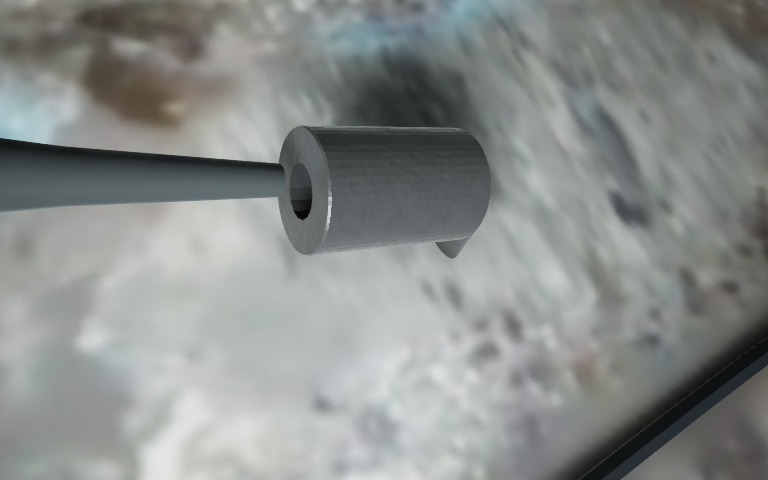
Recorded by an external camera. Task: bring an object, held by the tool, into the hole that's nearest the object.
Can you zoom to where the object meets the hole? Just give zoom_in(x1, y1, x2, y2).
zoom_in(140, 60, 410, 330)
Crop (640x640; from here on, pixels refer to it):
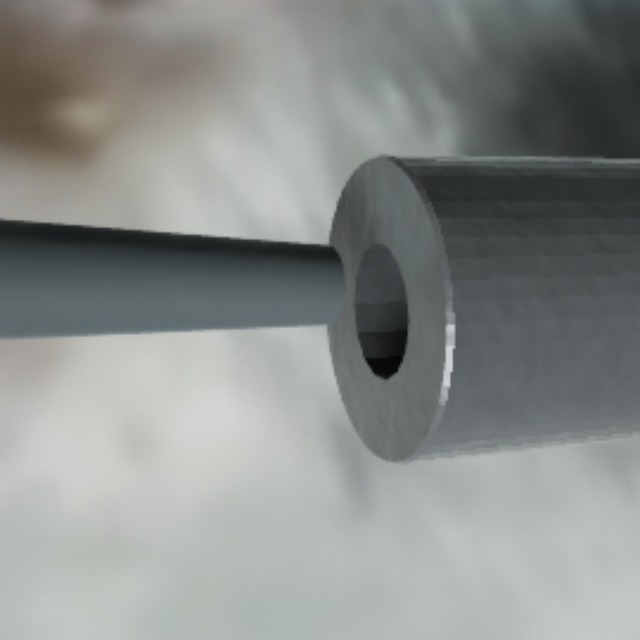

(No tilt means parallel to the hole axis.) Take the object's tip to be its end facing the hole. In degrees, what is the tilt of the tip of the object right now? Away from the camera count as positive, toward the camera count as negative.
+4°

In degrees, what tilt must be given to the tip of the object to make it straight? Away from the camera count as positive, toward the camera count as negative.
-4°

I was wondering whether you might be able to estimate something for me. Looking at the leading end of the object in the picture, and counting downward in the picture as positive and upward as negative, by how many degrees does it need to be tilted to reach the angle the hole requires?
-3°

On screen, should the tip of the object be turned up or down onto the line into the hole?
up

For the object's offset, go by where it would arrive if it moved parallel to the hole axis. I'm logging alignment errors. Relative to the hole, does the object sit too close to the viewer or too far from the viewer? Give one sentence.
It sits too close to the viewer.

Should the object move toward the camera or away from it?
away

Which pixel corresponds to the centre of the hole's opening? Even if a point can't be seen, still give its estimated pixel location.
[380, 311]

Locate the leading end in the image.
[327, 285]

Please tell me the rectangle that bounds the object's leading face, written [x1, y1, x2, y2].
[310, 244, 345, 325]

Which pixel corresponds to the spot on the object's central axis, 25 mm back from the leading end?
[53, 280]

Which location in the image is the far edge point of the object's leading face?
[310, 286]

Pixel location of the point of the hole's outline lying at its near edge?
[408, 311]

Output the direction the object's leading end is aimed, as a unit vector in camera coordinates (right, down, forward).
[0.81, -0.04, 0.58]

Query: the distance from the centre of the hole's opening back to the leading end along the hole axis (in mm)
6.6 mm

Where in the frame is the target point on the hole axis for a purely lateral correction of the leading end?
[317, 314]

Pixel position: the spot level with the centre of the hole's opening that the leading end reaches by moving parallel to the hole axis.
[392, 282]
